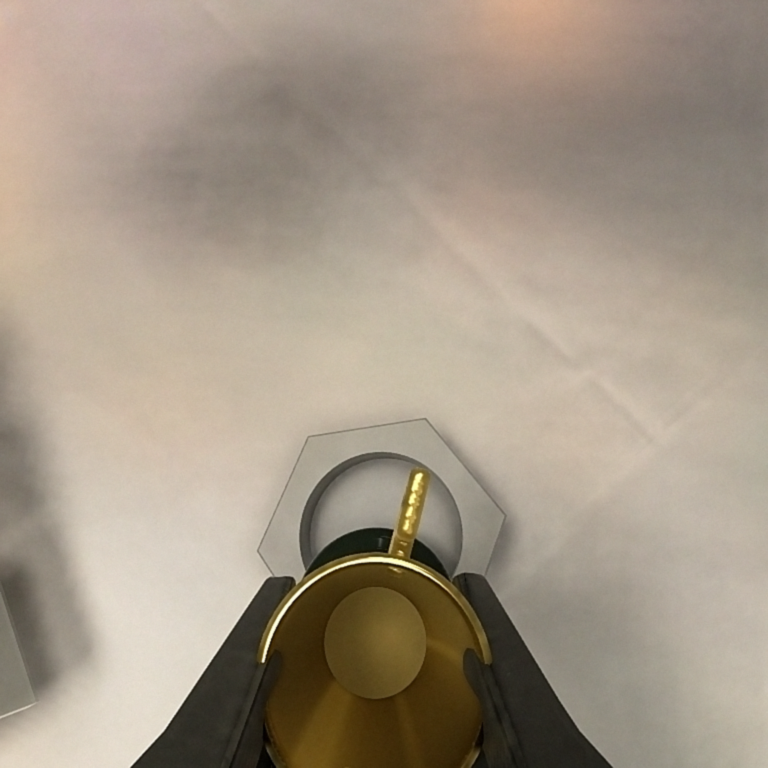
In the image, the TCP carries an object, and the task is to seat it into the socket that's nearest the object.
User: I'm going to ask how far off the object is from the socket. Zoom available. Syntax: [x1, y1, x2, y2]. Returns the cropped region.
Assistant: [190, 298, 660, 768]
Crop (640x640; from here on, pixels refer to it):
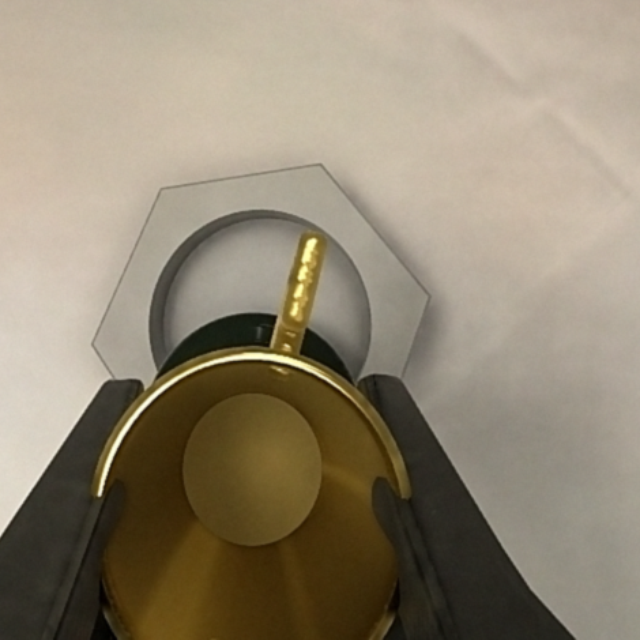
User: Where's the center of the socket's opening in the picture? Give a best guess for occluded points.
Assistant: (258, 320)
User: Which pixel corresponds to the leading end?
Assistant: (253, 426)
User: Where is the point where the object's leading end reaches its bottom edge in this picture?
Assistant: (253, 552)
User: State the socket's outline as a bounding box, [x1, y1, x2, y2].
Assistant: [149, 209, 371, 441]
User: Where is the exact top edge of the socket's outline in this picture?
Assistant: (258, 209)
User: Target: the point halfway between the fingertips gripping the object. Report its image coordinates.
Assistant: (250, 405)
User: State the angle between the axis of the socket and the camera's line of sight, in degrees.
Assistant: 7°
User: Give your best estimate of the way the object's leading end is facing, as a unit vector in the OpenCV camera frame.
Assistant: [-0.01, 0.30, 0.95]
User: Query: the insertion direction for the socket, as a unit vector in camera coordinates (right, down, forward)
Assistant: [0.11, 0.28, 0.95]
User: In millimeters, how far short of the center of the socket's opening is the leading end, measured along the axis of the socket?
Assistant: Can't tell exactly from nearly end-on: roughly 1 to 21 mm. A look from the side would settle it.
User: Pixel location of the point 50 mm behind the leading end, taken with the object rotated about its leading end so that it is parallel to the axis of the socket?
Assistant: (212, 463)
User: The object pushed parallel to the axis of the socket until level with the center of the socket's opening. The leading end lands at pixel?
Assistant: (258, 422)
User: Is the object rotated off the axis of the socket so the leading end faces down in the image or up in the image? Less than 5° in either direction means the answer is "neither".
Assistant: neither
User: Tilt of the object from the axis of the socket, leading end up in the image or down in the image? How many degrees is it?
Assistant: Down, 1°
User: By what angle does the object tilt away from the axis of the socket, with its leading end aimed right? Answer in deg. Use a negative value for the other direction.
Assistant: -7
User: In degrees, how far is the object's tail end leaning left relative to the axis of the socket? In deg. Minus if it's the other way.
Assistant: -7
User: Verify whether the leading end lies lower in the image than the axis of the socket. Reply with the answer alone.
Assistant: Yes
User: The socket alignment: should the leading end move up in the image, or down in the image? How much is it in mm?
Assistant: Up, 22 mm
